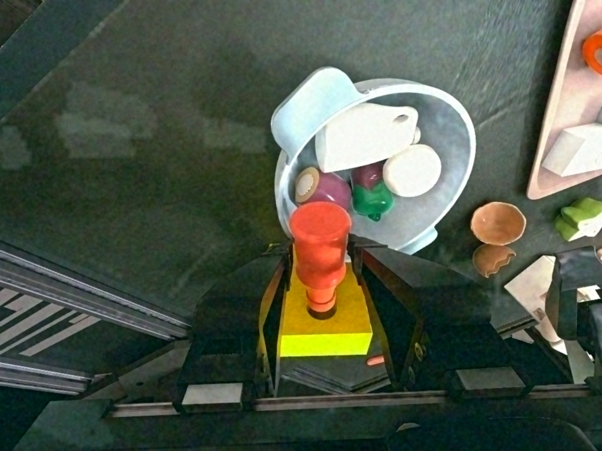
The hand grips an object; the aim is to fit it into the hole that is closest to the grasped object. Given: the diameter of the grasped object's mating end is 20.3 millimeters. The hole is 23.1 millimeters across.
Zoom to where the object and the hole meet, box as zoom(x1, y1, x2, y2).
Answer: zoom(250, 220, 400, 370)
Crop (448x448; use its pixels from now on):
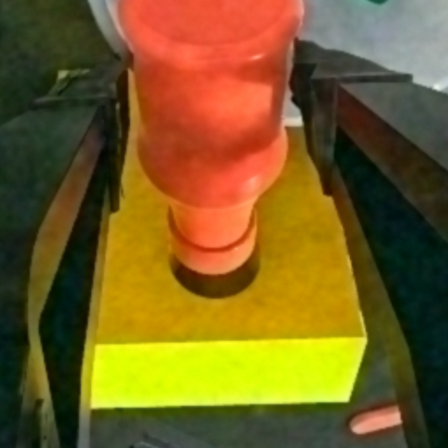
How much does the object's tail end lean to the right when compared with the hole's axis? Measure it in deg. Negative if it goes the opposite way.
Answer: 0
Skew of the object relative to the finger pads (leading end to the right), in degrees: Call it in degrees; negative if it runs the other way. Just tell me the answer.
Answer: 1
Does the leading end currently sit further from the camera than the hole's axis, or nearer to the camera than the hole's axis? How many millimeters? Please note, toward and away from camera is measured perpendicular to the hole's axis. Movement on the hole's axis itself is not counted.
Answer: nearer, 1.9 mm
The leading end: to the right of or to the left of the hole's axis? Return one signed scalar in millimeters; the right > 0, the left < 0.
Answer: -0.6
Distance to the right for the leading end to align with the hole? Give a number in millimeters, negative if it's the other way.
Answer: 0.6
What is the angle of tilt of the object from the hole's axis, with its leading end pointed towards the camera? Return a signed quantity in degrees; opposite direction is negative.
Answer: 1
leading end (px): [212, 237]
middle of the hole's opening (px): [214, 254]
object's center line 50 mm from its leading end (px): [210, 93]
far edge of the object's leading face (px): [211, 201]
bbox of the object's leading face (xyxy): [169, 201, 254, 277]
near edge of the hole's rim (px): [214, 298]
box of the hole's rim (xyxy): [167, 213, 260, 298]
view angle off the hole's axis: 30°
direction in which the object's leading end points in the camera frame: [0.06, 0.75, 0.66]
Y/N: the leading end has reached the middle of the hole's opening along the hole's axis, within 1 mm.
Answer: no
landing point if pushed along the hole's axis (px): [212, 261]
